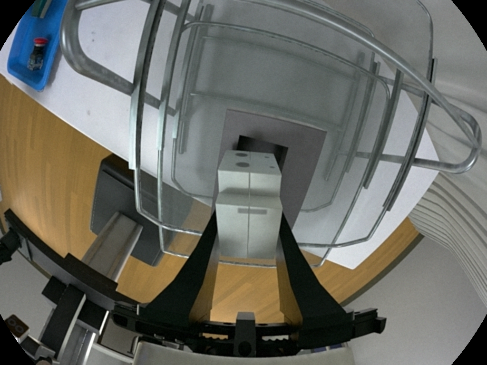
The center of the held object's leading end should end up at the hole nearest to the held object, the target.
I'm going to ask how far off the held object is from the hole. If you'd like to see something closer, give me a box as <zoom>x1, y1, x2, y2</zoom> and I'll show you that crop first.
<zoom>180, 70, 370, 260</zoom>
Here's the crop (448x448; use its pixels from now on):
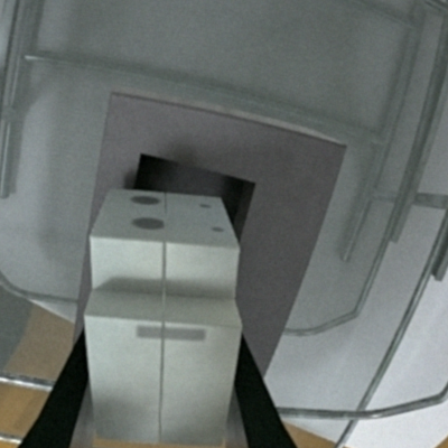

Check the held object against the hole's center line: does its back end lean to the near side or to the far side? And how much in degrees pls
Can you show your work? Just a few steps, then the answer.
If it were straight, the held object would be seen about 30° from end-on
It's seen about 33° from end-on
Its back end leans 33 - 30 = 3° to the far side, so its leading end points to the near side
Answer: 3 degrees to the far side

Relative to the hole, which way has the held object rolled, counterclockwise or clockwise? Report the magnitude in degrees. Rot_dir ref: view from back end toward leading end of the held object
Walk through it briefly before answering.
Across its leading end, its midline runs from (113, 288) to (212, 290)
Matched to the hole, that would run from (113, 280) to (210, 298)
So it's rolled about 11° counterclockwise
Answer: 11 degrees counterclockwise

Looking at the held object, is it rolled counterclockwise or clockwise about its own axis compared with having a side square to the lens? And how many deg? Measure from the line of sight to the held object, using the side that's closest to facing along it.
1 degree clockwise

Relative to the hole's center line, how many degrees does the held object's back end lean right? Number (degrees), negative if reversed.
-5

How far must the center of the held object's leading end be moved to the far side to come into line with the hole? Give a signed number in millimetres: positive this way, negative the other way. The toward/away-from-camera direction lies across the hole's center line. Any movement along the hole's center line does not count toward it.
-1.9

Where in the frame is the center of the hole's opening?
(175, 272)

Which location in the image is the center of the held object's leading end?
(162, 289)

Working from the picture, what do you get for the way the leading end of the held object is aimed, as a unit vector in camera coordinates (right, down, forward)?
[0.03, -0.50, 0.87]

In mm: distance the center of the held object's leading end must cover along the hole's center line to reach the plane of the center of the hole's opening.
6.7 mm

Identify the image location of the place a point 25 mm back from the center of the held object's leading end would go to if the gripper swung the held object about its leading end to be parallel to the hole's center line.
(169, 333)

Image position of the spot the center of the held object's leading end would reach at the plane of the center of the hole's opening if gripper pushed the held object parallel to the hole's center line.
(161, 279)
